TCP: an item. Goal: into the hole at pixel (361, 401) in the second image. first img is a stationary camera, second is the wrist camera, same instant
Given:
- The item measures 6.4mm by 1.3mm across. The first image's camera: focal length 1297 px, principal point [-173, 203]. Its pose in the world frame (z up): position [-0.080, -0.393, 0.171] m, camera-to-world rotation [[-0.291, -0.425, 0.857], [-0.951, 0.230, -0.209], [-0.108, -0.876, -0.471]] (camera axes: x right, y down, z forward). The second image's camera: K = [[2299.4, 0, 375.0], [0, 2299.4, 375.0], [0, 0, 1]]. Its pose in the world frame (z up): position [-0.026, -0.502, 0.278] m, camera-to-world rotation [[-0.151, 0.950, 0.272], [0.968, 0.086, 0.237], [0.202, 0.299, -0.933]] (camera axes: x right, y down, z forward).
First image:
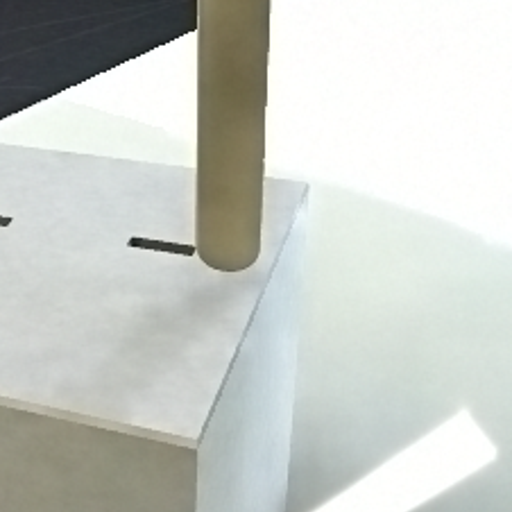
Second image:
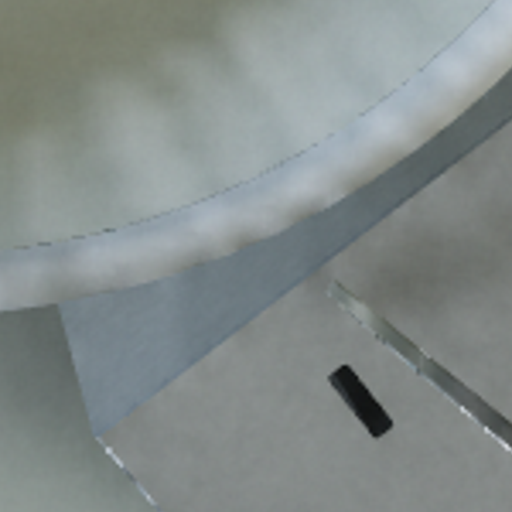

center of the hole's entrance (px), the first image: [161, 246]
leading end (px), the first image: [227, 269]
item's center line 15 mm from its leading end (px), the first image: [230, 144]
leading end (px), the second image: [349, 303]
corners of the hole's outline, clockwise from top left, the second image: [326, 377], [346, 362], [395, 424], [375, 440]
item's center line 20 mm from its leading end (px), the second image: [417, 360]
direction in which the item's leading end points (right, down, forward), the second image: [-0.27, -0.24, 0.93]
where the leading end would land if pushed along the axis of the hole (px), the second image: [347, 299]
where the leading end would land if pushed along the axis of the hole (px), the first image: [227, 278]
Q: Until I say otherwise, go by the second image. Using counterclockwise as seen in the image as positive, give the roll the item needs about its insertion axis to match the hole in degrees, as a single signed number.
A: -10
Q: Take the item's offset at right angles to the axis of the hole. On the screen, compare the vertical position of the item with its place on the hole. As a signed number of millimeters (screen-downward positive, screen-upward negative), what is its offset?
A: -9 mm
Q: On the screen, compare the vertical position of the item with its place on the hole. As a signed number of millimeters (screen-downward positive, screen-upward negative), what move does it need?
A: +9 mm
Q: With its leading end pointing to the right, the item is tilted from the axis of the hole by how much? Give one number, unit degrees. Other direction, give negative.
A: -4
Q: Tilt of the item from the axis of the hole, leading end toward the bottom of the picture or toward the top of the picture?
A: down
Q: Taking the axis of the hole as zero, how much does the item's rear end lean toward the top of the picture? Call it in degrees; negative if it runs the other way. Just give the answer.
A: 3
